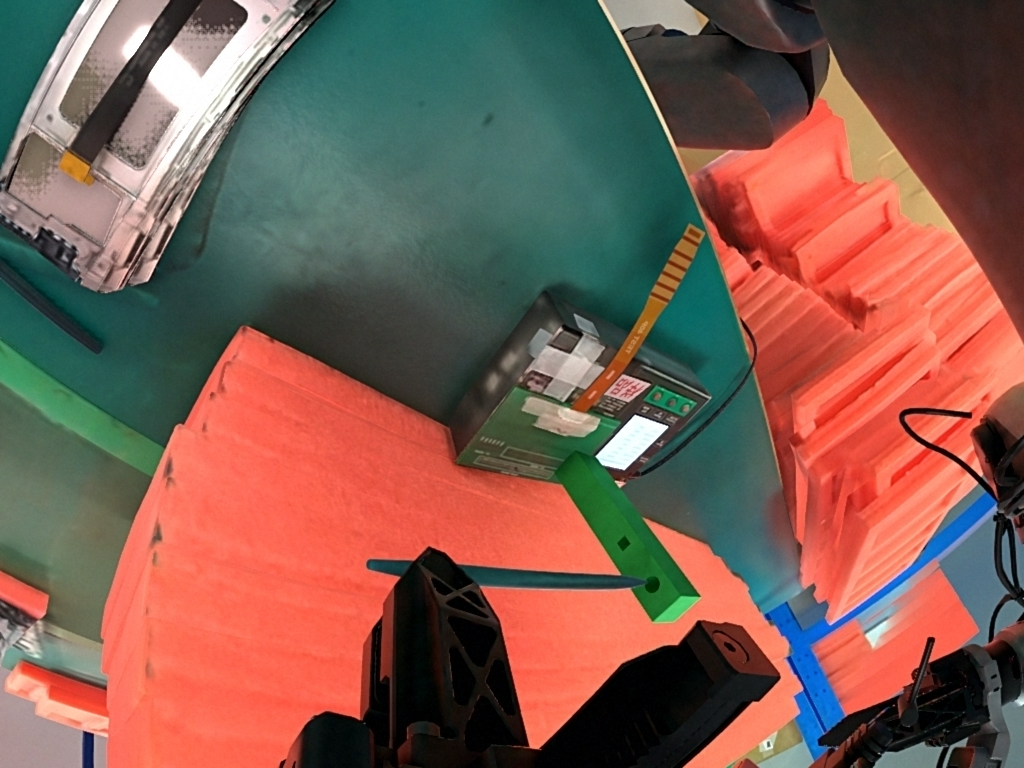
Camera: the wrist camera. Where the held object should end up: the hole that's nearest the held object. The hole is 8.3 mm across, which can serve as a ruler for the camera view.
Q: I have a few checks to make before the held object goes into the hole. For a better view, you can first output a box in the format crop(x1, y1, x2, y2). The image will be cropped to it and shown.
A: crop(580, 540, 680, 640)
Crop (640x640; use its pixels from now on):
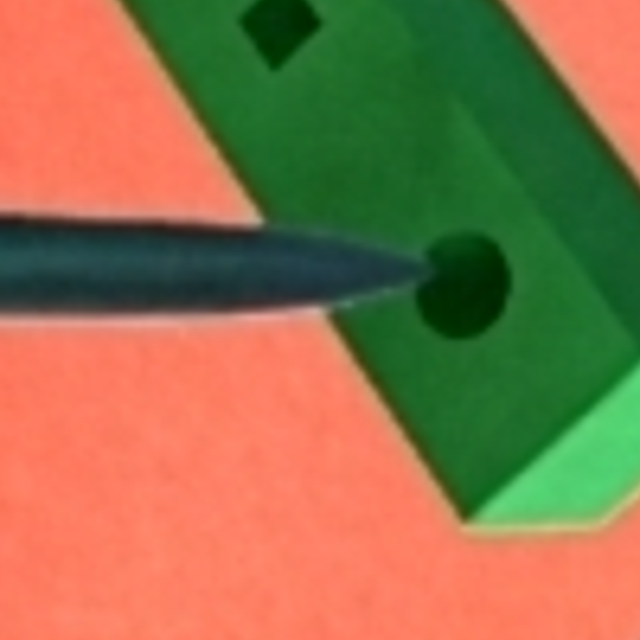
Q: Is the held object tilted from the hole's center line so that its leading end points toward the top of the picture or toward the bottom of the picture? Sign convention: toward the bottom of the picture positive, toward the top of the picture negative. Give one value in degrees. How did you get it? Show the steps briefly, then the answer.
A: Leading end at (423, 270)
30 mm back along its center line: (170, 269)
If it were straight, that would be at (175, 246)
The difference has a component of 23.5 px toward the bottom of the picture
At about 15.32 px/mm, that's 23.5 / 15.32 = 1.5 mm
Its back end leans asin(1.5 / 30) = 3° that way, so its leading end points toward the top of the picture
Final answer: -3
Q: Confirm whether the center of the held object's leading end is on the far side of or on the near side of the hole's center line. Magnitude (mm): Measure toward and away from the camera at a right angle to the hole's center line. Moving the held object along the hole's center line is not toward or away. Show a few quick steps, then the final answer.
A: Leading end at (423, 270), hole at (461, 284)
Gap along the axis ≈ 5.0 mm
Pushed straight in, it lands at (459, 274)
Its miss has a component of 3.4 px to the far side
Scale that way ≈ 11.65 px/mm
Offset = 3.4 / 11.65 = 0.3 mm
Final answer: 0.3 mm to the far side
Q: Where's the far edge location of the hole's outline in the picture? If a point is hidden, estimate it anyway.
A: (413, 280)
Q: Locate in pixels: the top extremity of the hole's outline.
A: (468, 228)
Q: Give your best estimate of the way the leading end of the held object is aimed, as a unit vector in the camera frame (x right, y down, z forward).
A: [0.74, 0.30, 0.61]
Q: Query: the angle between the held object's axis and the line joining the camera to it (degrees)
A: 33
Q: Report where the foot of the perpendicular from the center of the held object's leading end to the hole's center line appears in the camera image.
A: (425, 281)
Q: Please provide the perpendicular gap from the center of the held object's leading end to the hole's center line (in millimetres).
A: 0.8
